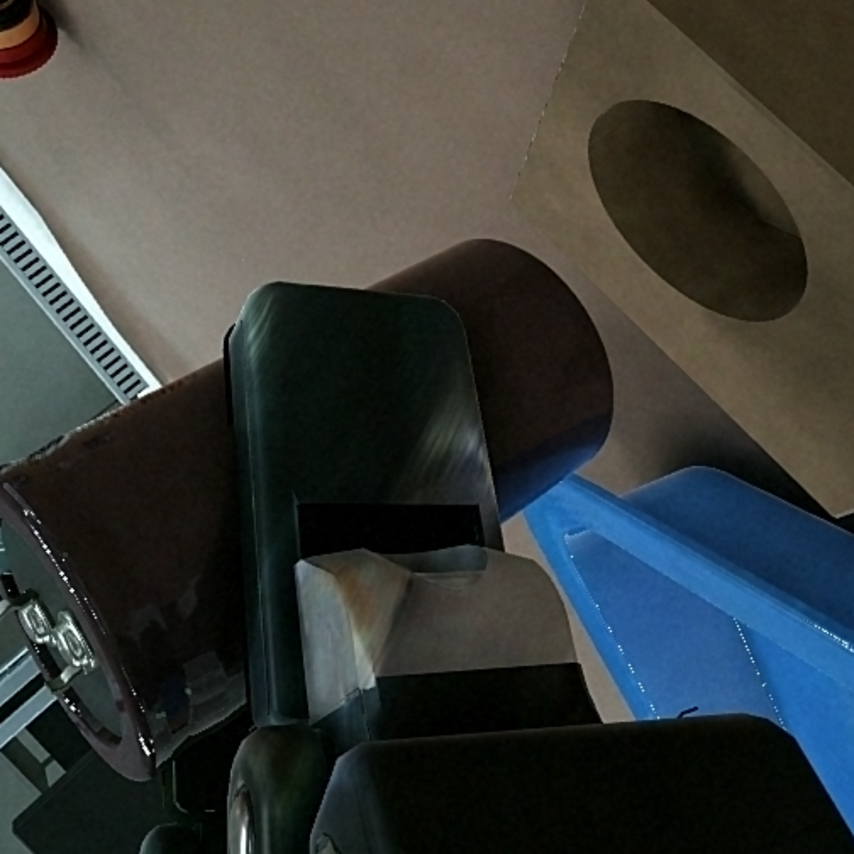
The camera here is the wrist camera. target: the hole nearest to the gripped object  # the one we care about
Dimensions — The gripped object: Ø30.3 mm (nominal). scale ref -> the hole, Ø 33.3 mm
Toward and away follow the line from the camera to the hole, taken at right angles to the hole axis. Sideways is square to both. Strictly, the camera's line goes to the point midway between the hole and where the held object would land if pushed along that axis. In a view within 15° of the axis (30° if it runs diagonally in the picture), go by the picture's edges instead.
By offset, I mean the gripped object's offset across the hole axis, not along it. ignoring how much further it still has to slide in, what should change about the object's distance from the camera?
make it closer
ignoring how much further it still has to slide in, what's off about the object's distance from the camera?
it's too far
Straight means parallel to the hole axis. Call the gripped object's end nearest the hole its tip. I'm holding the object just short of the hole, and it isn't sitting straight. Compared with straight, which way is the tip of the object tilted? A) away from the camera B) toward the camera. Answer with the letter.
A
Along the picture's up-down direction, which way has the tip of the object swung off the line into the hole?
Downward
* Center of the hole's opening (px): (690, 215)
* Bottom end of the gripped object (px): (519, 353)
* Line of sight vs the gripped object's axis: 52 degrees
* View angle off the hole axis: 58 degrees
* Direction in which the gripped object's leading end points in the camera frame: [0.72, -0.38, 0.58]
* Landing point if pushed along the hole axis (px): (661, 223)
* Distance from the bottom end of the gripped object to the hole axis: 6.5 mm
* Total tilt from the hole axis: 20 degrees
